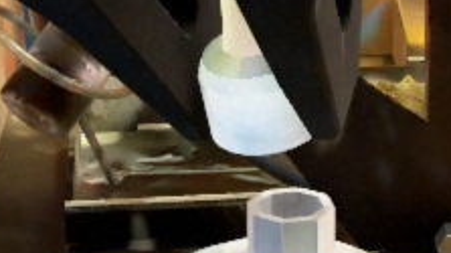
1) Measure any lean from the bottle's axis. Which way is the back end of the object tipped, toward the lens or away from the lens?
Toward the lens

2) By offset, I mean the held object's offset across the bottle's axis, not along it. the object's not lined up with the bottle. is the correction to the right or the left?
to the right

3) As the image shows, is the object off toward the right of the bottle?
No

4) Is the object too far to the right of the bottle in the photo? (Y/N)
N

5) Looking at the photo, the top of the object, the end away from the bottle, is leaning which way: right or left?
left

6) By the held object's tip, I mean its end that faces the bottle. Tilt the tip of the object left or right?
Left

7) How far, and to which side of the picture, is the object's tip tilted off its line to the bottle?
10° to the right
